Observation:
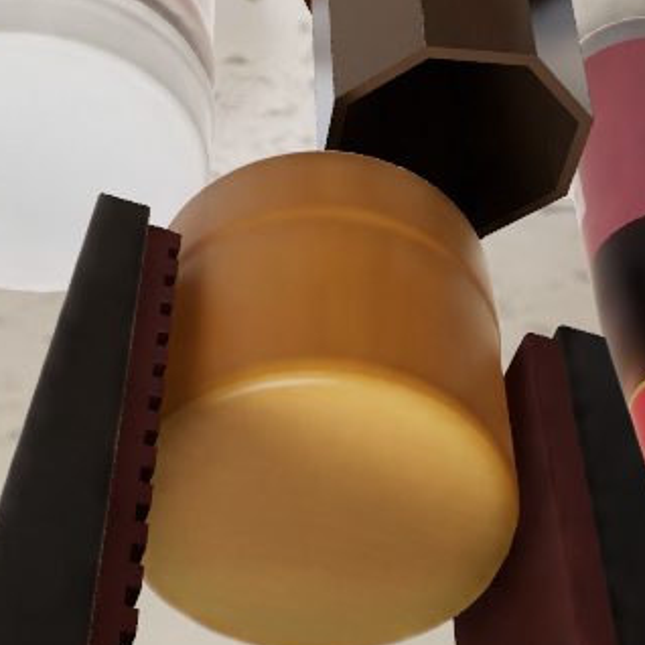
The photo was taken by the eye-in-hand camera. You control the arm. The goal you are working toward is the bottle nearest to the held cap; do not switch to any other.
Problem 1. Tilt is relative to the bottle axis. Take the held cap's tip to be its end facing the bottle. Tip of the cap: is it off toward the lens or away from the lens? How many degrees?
Away from the lens, 13°
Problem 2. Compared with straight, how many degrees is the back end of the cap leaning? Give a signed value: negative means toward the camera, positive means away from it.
-13°
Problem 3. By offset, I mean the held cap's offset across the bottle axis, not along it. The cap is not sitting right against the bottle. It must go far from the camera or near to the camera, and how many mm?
Near to the camera, by 1.6 mm.
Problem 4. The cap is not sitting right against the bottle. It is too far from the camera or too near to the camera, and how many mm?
Too far from the camera, by 1.6 mm.
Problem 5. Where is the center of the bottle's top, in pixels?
[453, 150]
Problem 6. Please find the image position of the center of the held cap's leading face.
[320, 292]
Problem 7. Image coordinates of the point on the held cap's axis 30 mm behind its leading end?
[316, 508]
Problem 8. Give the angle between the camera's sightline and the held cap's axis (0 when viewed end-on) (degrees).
37°
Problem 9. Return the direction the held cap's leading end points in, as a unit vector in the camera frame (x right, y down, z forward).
[0.02, -0.63, 0.78]
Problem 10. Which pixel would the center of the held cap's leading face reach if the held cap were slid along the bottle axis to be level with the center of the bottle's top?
[316, 172]
